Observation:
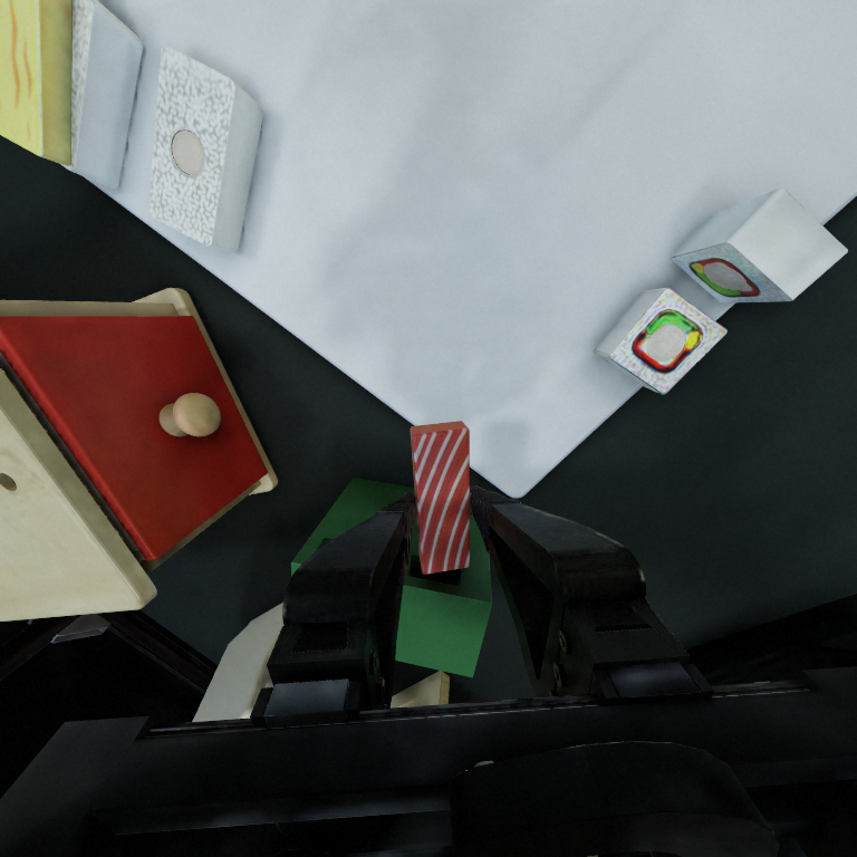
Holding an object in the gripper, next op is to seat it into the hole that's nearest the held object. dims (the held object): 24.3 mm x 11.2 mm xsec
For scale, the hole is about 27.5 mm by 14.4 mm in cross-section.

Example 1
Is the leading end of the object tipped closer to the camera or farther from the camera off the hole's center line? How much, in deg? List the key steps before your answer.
If it were straight, the object would be seen about 45° from end-on
It's seen about 46° from end-on
Its back end leans 46 - 45 = 1° farther from the camera, so its leading end points closer to the camera
So: closer, 1°

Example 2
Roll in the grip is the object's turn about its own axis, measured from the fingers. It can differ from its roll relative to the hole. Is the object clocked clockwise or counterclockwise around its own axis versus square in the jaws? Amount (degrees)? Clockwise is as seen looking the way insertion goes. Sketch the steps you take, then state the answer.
Across its leading end, its midline runs from [420, 567] to [467, 559]
Square in the fingers, that would run from [420, 564] to [467, 562]
So it's rolled about 8° counterclockwise
So: counterclockwise, 8°

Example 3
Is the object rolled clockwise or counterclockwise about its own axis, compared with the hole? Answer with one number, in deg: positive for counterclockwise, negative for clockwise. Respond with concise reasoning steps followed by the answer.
Across its leading end, its midline runs from [420, 567] to [467, 559]
Matched to the hole, that would run from [421, 562] to [468, 565]
So it's rolled about 17° counterclockwise
So: 17

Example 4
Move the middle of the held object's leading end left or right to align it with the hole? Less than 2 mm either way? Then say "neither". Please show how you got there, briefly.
Leading end at [444, 563], hole at [434, 569]
Gap along the axis ≈ 4.9 mm
Pushed straight in, it lands at [443, 570]
Its miss has a component of 8.2 px right
Scale that way ≈ 1.94 px/mm
Offset = 8.2 / 1.94 = 4.2 mm
So: left

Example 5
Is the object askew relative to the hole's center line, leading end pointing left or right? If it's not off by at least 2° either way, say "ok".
right

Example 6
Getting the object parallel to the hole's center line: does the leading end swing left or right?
left

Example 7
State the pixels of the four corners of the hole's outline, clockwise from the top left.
[411, 554], [461, 564], [460, 586], [406, 575]

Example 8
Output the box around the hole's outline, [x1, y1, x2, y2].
[406, 554, 461, 586]

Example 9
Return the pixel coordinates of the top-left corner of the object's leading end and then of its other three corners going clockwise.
[419, 559], [464, 552], [470, 568], [422, 575]

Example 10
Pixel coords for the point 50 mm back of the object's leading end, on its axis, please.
[440, 477]

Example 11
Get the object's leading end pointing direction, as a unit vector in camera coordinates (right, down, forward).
[0.05, 0.94, 0.34]

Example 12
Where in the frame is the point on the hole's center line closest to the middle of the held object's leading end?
[436, 562]
